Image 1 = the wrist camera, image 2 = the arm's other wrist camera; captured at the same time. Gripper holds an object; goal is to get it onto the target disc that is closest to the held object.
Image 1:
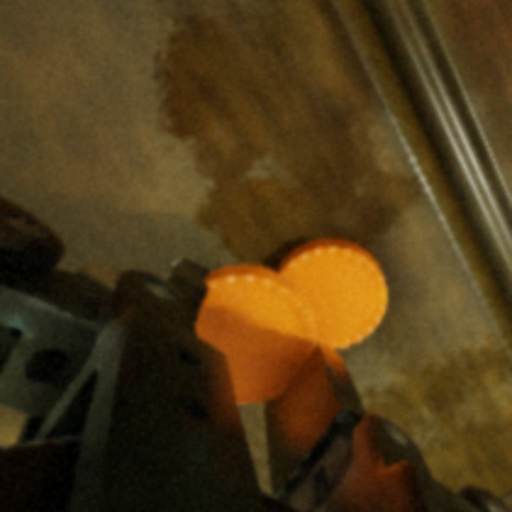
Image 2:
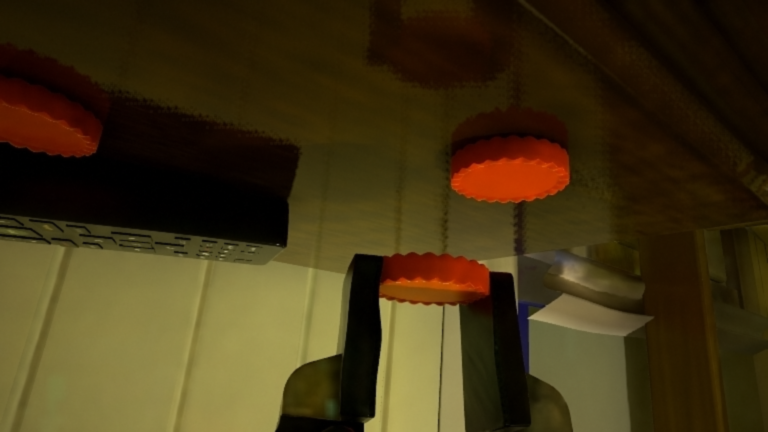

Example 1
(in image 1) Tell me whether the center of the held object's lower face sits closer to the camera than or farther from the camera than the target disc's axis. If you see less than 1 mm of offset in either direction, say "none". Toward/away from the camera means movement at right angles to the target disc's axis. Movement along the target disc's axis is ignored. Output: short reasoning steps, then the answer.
Image 1: leading end at (245, 329), target disc at (329, 300)
Image 2: leading end at (428, 269), target disc at (507, 184)
Let g be the gap along the axis, d the offset away from image 1's camera, and s the offset to the right in image 1
s ≈ -20.6 mm
In image 1 it looks 5.2 mm out along the axis: 0.46 g + 0.88 d + 0.13 s = 5.2
In image 2 it looks 22.2 mm out along the axis: 0.93 g + 0.37 d - 0.02 s = 22.2
Solving: g = 25.1 mm, d = -4.2 mm
=> closer
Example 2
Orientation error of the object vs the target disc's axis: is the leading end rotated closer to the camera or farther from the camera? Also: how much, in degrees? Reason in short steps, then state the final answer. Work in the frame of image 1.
If it were straight, the object would be seen about 31° from end-on
It's seen about 26° from end-on
Its rear end leans 31 - 26 = 5° closer to the camera, so its leading end points farther from the camera
=> farther, 5°
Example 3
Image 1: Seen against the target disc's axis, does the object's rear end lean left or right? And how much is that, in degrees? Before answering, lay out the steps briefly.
Leading end at (245, 329)
10 mm back along its center line: (242, 349)
If it were straight, that would be at (240, 352)
The difference has a component of 1.5 px right
At about 4.72 px/mm, that's 1.5 / 4.72 = 0.3 mm
Its rear end leans asin(0.3 / 10) = 2° that way, so its leading end points left
=> right, 2°
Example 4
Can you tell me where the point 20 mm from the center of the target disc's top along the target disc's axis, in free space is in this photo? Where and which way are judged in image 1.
(332, 338)
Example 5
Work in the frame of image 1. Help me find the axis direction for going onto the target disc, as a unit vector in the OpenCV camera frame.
[-0.03, -0.44, 0.90]
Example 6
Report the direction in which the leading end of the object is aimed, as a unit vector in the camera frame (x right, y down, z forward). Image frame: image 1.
[-0.06, -0.37, 0.93]
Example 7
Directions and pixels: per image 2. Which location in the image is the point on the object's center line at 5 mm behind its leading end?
(427, 287)
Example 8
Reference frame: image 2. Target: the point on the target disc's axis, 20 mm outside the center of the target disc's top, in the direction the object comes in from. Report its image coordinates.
(508, 254)
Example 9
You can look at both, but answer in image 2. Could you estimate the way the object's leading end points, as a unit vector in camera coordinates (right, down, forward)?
[0.07, -0.93, 0.37]
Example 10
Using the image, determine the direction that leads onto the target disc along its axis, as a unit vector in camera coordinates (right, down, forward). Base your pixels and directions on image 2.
[0.08, -0.95, 0.29]
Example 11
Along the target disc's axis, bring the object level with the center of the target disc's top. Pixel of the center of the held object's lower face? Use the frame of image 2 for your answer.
(432, 182)
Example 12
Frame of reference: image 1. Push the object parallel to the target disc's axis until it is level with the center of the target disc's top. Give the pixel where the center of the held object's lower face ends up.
(255, 282)
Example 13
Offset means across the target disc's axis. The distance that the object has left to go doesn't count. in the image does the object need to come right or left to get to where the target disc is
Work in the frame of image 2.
right
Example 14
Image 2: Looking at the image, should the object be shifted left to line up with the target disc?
No
